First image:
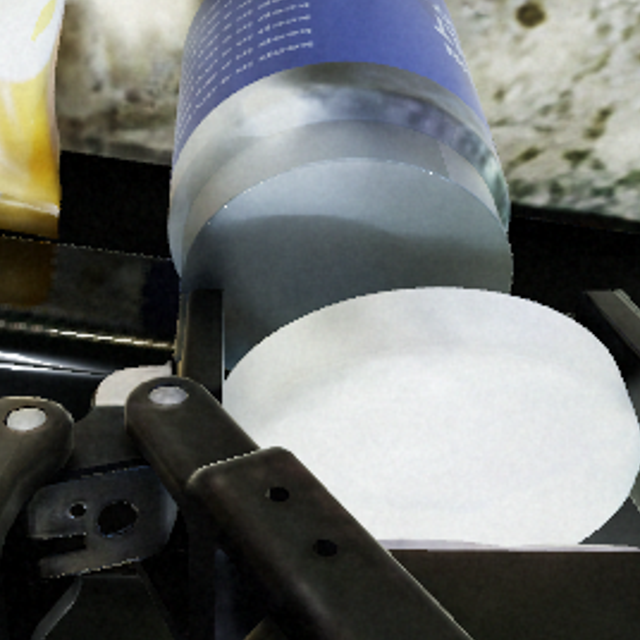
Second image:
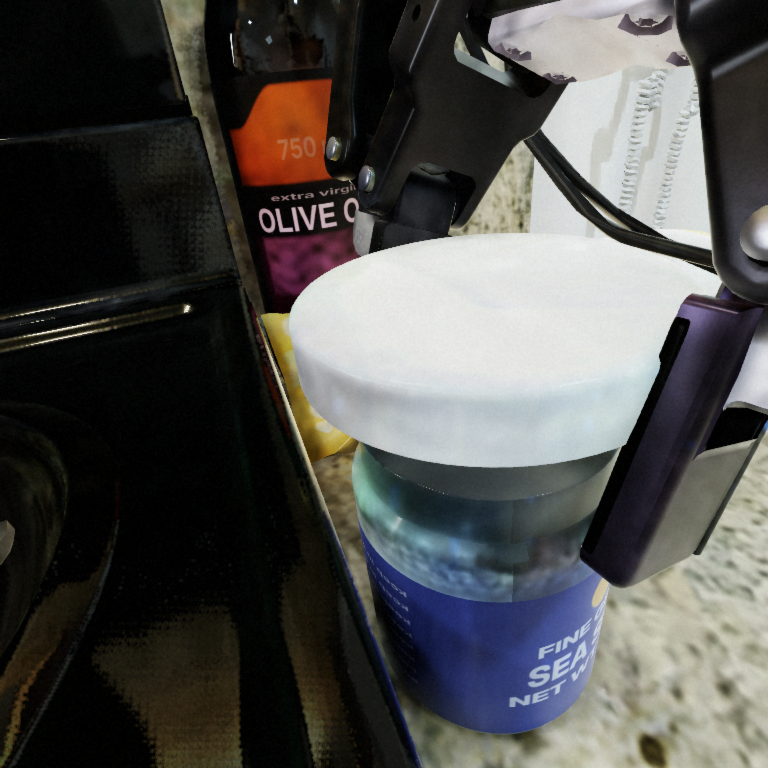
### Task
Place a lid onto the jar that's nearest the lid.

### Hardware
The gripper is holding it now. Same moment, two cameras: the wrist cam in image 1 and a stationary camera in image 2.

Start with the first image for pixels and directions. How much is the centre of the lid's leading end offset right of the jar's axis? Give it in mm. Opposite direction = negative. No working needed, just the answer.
7.6
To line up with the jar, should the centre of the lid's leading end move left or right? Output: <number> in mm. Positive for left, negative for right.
7.6
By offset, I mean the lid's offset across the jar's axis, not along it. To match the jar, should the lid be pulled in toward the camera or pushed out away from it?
Pulled in
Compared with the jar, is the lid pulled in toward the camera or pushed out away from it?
Pushed out
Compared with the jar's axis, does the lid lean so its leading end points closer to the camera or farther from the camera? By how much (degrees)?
1° closer
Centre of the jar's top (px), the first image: (344, 295)
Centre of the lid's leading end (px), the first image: (412, 428)
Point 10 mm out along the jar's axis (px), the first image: (350, 336)
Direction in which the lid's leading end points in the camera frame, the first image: [0.03, -0.66, 0.75]
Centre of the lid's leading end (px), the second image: (481, 343)
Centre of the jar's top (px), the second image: (482, 403)
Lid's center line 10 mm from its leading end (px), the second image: (481, 290)
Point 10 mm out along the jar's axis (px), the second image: (482, 365)
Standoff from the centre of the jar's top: 22.0 mm
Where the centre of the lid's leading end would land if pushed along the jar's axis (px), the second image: (480, 439)
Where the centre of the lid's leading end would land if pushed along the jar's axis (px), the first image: (393, 330)
